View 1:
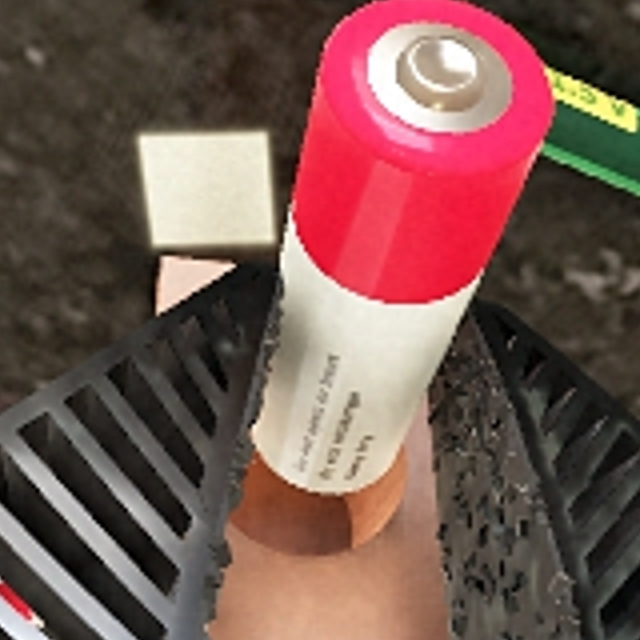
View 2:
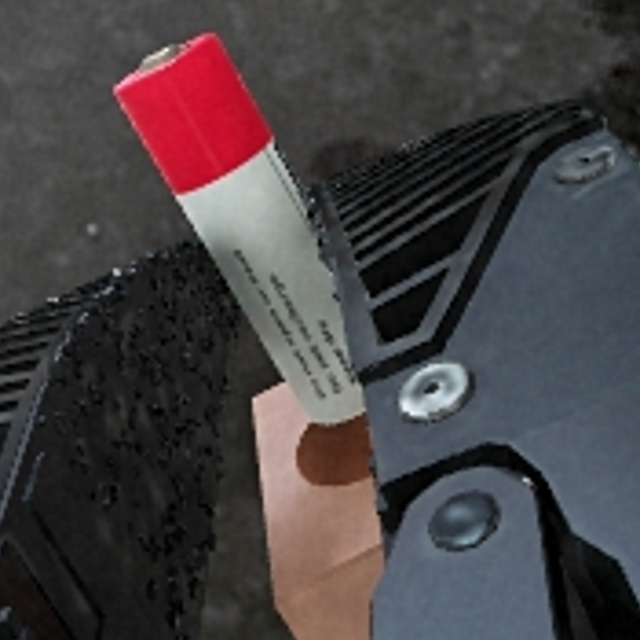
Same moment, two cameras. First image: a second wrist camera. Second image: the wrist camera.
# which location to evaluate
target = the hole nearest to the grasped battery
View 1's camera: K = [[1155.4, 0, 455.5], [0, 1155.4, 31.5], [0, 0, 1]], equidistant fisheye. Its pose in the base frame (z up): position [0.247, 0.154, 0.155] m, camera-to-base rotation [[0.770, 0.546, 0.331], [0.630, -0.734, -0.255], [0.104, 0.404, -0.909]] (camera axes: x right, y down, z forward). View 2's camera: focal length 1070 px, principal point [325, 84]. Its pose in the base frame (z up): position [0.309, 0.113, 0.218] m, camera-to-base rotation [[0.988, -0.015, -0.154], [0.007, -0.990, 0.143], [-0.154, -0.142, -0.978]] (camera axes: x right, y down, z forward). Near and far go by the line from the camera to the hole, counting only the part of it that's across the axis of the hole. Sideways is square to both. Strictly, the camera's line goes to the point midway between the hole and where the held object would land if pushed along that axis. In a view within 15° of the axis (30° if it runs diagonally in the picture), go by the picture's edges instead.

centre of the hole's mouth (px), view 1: [305, 457]
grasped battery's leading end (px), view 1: [326, 425]
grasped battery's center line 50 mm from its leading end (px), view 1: [444, 64]
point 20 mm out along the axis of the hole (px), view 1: [340, 386]
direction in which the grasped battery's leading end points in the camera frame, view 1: [-0.22, 0.69, 0.69]
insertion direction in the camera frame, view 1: [-0.25, 0.61, 0.76]
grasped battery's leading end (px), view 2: [355, 389]
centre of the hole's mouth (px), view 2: [362, 428]
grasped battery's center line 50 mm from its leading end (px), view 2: [159, 54]
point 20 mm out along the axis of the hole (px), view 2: [291, 305]
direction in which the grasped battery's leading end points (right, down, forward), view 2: [0.48, 0.86, 0.18]
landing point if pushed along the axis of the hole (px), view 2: [369, 415]
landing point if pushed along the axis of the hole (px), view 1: [319, 439]
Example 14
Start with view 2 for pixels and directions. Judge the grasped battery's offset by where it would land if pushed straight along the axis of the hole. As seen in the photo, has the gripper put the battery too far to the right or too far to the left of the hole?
It has put it too far to the right.
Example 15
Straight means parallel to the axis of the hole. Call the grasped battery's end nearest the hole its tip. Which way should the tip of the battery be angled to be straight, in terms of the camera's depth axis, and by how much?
Away from the camera, 6°
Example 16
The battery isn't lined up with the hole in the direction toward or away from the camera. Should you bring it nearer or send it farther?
Nearer
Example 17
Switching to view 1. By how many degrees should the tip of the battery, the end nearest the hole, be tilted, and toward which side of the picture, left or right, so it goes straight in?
3° to the left
